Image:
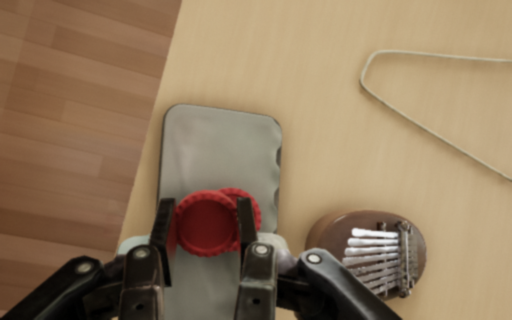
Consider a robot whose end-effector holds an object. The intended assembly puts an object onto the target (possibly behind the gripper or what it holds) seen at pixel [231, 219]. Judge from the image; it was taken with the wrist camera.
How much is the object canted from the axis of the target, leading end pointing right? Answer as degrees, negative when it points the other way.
10.8
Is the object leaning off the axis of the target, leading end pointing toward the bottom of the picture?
No
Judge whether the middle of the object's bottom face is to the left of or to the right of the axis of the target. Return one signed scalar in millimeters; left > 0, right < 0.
13
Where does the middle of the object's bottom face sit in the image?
x=206, y=221
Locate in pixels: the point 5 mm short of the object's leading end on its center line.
x=206, y=225
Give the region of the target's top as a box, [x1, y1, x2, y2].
[199, 187, 261, 252]
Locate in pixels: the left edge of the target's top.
x=199, y=220
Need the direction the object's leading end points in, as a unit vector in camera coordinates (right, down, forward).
[-0.08, -0.23, 0.97]
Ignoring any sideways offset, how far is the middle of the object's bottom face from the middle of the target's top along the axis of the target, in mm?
Hard to tell when looking along the axis: about 0 to 14 mm. A side view would settle it.
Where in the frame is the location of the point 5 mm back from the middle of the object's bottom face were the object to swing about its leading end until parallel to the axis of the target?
x=208, y=222
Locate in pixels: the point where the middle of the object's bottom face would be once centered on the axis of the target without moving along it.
x=233, y=221
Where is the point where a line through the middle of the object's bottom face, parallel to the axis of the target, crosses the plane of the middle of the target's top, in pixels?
x=205, y=219
